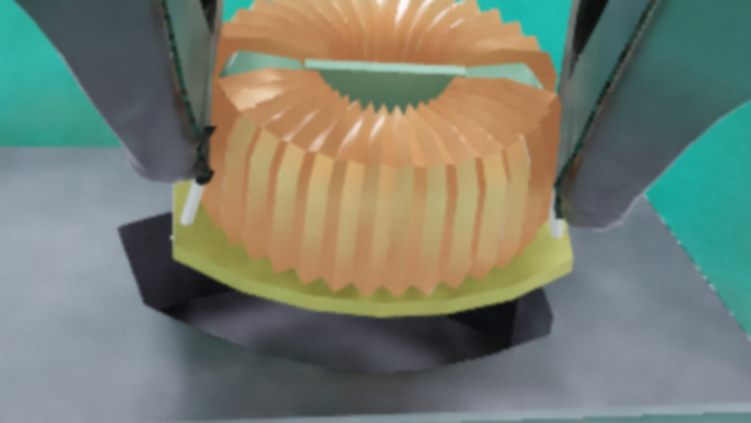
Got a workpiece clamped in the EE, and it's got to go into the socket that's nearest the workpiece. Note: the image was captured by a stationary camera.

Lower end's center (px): [363, 218]
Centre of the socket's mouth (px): [344, 275]
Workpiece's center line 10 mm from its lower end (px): [375, 119]
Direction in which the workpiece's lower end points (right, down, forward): [-0.12, 0.86, 0.50]
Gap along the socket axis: 0.44 cm
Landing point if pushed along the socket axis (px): [357, 264]

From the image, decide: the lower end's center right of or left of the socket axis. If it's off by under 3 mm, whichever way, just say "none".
none

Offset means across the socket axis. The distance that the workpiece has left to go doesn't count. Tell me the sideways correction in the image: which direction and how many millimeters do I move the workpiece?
Left, 0.9 mm

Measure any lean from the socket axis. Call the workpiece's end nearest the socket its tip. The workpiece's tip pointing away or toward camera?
away

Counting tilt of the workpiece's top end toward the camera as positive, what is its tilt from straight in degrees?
9°

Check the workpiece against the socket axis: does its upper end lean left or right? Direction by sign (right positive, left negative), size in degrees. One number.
-2

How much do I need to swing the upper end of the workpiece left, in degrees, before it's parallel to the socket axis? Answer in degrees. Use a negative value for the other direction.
-2

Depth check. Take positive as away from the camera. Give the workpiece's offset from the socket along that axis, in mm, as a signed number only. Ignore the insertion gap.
+2.2

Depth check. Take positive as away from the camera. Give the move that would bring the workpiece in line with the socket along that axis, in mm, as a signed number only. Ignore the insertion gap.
-2.2
